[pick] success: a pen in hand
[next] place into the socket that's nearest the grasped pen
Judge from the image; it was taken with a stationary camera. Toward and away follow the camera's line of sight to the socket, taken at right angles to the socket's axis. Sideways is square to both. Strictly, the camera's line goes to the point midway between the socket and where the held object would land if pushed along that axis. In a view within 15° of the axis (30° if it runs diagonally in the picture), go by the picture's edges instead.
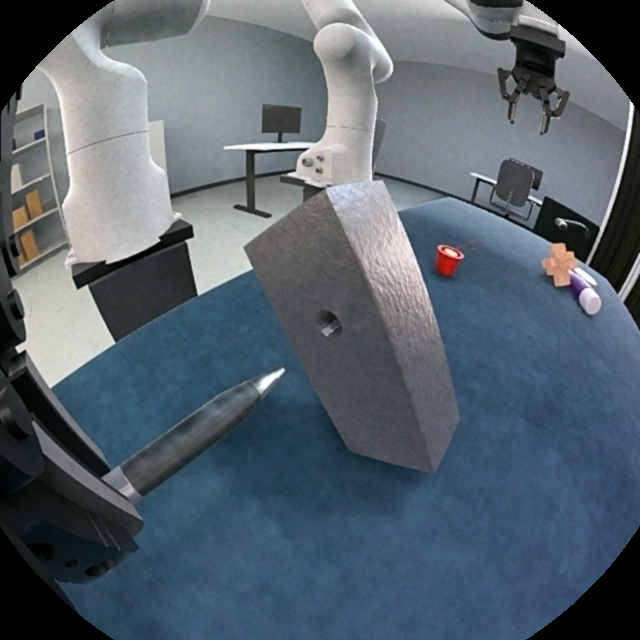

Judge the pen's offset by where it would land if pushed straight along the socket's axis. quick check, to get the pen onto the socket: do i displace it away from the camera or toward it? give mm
toward the camera, 8.7 mm
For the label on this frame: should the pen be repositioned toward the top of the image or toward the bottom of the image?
Top
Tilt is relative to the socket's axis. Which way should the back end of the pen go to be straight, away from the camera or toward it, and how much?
Away from the camera, 7 degrees.
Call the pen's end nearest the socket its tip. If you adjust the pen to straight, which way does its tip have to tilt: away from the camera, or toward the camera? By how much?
Toward the camera, 7 degrees
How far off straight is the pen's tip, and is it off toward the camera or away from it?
7°, away from the camera
